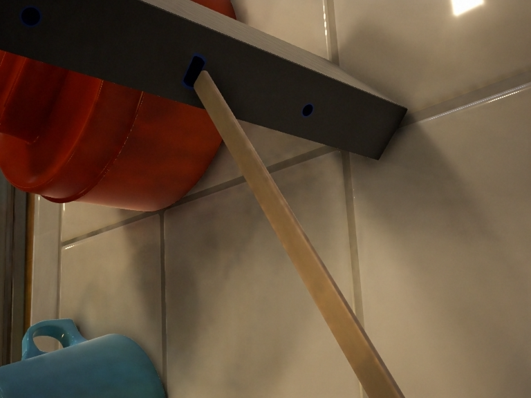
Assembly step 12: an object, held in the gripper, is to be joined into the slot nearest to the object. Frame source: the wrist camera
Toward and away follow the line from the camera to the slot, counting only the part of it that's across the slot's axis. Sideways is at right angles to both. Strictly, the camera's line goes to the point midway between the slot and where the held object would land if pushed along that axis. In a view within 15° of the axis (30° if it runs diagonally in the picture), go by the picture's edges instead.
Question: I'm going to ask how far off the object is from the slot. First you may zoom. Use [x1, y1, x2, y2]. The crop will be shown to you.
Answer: [160, 30, 300, 170]
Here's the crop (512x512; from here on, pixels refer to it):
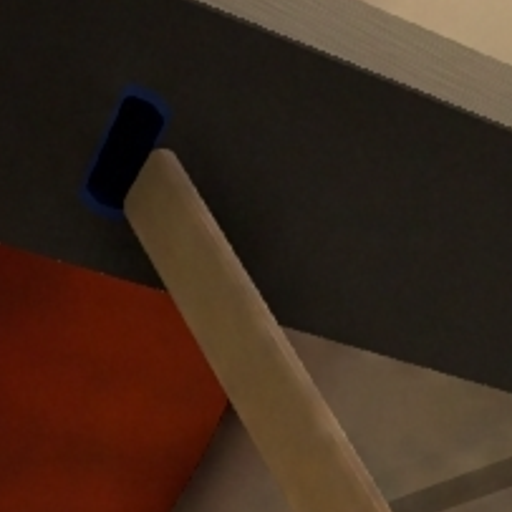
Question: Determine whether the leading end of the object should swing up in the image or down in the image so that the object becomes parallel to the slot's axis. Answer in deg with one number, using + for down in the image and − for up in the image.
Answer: 12.8
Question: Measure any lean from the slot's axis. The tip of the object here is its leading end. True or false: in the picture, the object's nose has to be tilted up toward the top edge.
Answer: False
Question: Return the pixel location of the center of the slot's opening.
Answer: (125, 153)
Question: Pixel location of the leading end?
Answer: (145, 177)
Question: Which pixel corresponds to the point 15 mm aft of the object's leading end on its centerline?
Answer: (225, 315)
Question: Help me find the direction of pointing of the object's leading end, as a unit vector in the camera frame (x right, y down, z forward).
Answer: [-0.39, -0.68, 0.61]
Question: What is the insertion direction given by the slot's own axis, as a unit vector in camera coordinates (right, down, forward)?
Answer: [-0.53, -0.51, 0.67]
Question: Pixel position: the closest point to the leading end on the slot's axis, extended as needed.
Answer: (147, 171)
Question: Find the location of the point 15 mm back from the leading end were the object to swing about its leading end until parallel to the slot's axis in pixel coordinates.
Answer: (259, 272)
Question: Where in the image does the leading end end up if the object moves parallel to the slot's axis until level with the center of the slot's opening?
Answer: (124, 159)
